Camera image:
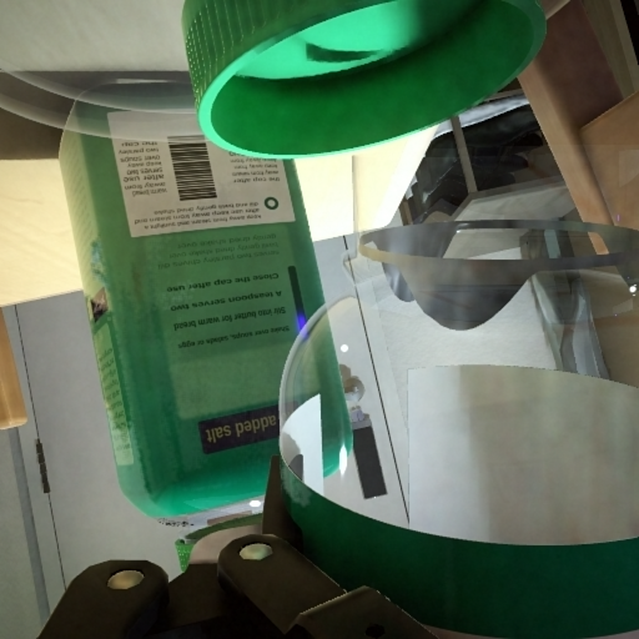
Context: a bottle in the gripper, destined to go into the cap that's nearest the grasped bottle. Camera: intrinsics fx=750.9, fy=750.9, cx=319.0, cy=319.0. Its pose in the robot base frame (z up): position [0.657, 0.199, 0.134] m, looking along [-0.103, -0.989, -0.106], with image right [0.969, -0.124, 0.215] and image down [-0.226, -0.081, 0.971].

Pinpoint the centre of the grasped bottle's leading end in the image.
(501, 149)
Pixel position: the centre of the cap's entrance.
(370, 87)
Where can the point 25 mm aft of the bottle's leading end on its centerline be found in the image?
(498, 295)
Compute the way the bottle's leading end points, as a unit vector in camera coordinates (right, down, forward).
[-0.04, -0.97, -0.24]
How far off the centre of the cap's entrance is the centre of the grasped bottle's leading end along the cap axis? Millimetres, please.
15.6 mm
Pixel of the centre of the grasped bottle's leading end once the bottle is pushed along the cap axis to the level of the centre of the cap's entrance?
(479, 63)
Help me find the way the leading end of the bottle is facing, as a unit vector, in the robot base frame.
[0.21, 0.32, -0.92]
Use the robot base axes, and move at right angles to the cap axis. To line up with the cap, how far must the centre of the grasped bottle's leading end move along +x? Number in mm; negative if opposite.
-19.0
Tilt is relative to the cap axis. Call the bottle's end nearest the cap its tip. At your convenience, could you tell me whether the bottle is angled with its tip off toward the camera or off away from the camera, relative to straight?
Toward
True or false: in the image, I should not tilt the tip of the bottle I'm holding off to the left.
False
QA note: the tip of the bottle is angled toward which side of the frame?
Right
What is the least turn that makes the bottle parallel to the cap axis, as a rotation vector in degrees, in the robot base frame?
[-19, 12, 0]
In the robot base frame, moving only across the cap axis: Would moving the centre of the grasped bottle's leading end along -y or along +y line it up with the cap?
+y
